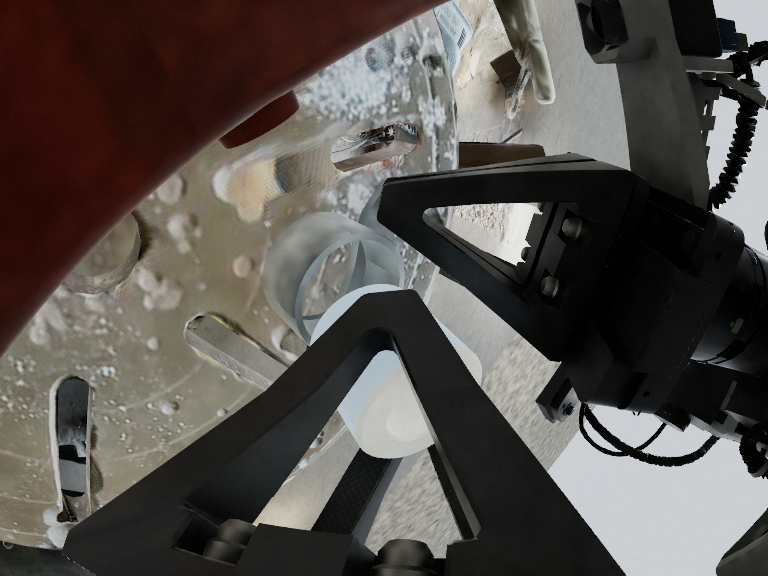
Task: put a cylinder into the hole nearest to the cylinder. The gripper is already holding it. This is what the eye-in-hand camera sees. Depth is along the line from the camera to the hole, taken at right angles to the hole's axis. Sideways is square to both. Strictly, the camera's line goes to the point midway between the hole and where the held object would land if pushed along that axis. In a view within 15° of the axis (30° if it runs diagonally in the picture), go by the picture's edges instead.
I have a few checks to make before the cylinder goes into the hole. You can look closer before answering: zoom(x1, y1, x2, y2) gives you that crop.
zoom(230, 220, 460, 450)
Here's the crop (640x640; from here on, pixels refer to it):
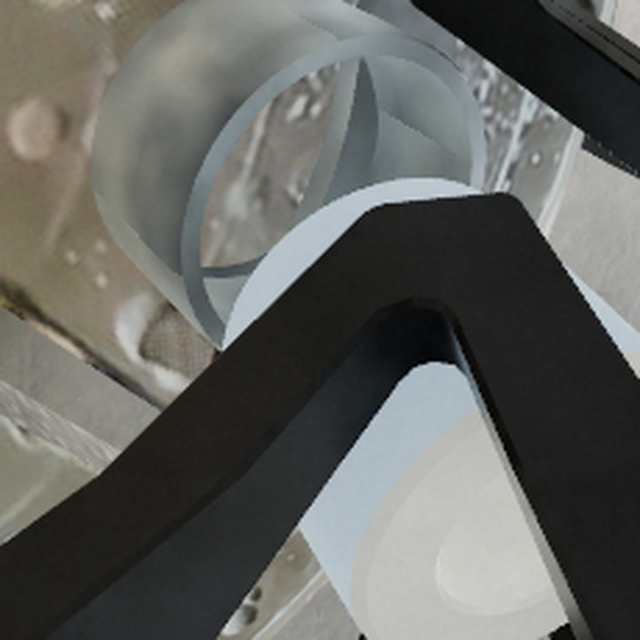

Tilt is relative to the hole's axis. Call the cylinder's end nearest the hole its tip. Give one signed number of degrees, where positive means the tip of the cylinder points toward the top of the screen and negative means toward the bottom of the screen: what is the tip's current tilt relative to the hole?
8.5

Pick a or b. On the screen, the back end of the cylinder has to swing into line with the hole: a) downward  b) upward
b

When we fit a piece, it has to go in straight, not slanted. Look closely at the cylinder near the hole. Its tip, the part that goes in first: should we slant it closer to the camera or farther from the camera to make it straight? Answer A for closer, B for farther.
A

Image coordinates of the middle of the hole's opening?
x=345, y=212

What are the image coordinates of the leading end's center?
x=376, y=321

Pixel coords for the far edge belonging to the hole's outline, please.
x=428, y=280

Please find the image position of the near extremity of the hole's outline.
x=244, y=128

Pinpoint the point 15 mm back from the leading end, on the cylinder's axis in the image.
x=445, y=408

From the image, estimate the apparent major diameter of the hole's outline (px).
328

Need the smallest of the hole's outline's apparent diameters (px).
236

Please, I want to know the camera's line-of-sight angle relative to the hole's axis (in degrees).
44.2

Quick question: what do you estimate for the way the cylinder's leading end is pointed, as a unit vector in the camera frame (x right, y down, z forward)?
[-0.47, -0.46, 0.76]

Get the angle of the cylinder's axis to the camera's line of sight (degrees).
44.1

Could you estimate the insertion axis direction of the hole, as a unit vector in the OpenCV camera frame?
[-0.62, -0.40, 0.68]

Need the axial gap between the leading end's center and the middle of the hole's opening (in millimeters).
9.6

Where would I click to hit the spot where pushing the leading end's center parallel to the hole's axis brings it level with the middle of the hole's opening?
x=324, y=279

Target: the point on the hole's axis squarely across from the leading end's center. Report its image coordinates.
x=399, y=251
